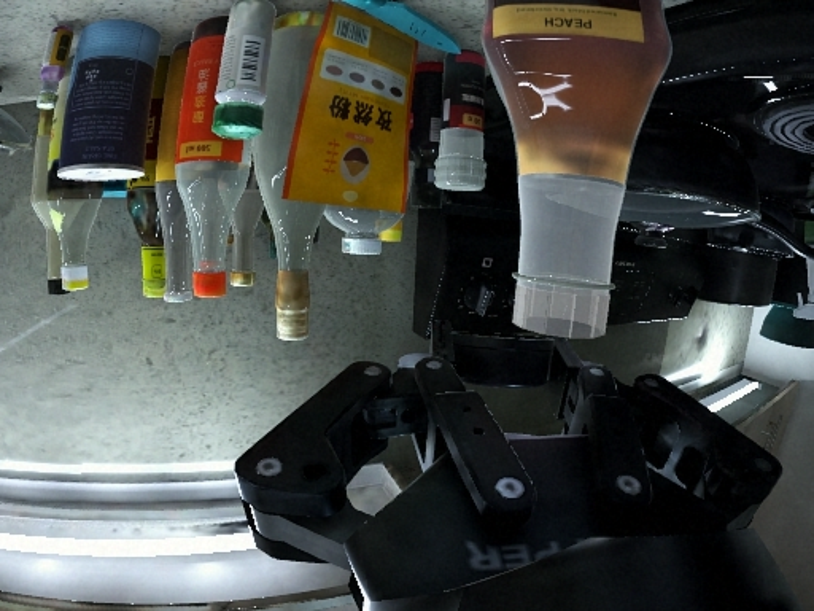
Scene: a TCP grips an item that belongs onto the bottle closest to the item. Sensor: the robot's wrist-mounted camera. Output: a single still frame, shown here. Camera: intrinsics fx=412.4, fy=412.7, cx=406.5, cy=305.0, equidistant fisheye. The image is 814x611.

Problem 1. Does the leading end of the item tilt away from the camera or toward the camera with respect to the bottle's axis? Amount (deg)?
11° away

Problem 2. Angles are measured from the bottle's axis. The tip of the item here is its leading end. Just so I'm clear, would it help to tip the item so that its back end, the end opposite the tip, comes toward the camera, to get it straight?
No

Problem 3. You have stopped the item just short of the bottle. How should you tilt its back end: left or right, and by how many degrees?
Left, 3°

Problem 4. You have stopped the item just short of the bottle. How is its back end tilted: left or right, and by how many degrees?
Right, 3°

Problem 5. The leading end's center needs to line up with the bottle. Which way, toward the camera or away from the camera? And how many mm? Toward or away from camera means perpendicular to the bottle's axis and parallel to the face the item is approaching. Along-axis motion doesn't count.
Unclear from this view: probably between 5 mm toward and 7 mm away. A closer look or another angle would help.

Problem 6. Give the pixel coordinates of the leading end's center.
(501, 335)

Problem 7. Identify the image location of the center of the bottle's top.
(558, 326)

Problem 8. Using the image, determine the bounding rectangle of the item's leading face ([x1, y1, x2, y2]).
[448, 331, 554, 339]

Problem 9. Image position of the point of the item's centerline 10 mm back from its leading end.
(499, 360)

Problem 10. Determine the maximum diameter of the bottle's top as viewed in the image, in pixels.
92

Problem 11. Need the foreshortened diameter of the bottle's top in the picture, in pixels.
19

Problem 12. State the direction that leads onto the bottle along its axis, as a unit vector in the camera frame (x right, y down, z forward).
[0.06, -0.98, -0.18]

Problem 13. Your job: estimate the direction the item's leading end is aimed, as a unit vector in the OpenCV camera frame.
[0.06, -1.00, 0.01]

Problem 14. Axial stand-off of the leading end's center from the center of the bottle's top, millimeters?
6 mm

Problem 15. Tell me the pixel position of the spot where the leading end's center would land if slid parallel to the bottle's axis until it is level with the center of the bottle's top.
(503, 318)
